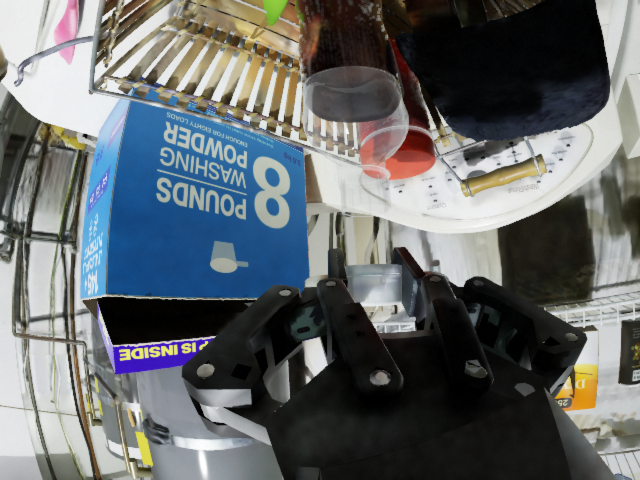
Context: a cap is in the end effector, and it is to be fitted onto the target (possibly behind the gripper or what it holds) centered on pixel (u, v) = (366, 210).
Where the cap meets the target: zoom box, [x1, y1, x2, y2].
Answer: [280, 140, 440, 300]
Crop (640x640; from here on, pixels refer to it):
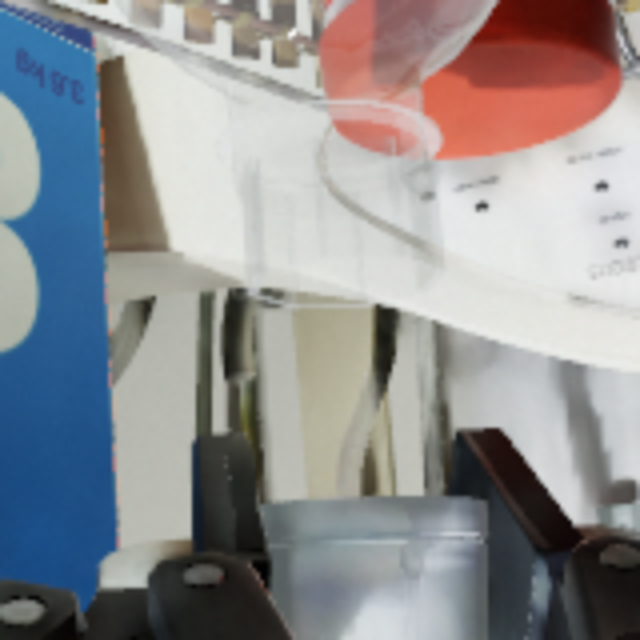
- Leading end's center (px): (365, 506)
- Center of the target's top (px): (344, 283)
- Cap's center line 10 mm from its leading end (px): (367, 584)
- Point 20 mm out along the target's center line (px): (354, 435)
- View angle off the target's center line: 74.3°
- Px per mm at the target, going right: 7.6
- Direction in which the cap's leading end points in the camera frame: [-0.01, -0.99, 0.17]
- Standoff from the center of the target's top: 29.0 mm
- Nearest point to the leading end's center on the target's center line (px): (358, 505)
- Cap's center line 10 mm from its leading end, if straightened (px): (370, 584)
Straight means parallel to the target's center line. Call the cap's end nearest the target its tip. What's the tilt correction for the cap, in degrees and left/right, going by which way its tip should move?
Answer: 1.6° left
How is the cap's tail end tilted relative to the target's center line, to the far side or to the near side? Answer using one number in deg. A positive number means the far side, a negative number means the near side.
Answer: 1.0
